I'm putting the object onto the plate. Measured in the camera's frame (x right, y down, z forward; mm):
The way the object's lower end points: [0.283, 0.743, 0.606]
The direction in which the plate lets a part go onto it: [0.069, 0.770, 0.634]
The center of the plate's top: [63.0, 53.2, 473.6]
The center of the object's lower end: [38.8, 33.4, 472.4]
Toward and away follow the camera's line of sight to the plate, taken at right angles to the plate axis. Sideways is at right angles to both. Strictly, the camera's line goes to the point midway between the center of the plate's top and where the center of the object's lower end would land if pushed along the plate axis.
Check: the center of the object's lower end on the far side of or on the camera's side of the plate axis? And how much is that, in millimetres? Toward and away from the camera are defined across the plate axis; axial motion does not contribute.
far side, 9.7 mm
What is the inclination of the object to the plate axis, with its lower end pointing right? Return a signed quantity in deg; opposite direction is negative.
12.5
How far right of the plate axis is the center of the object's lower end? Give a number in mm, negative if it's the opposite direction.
-24.0
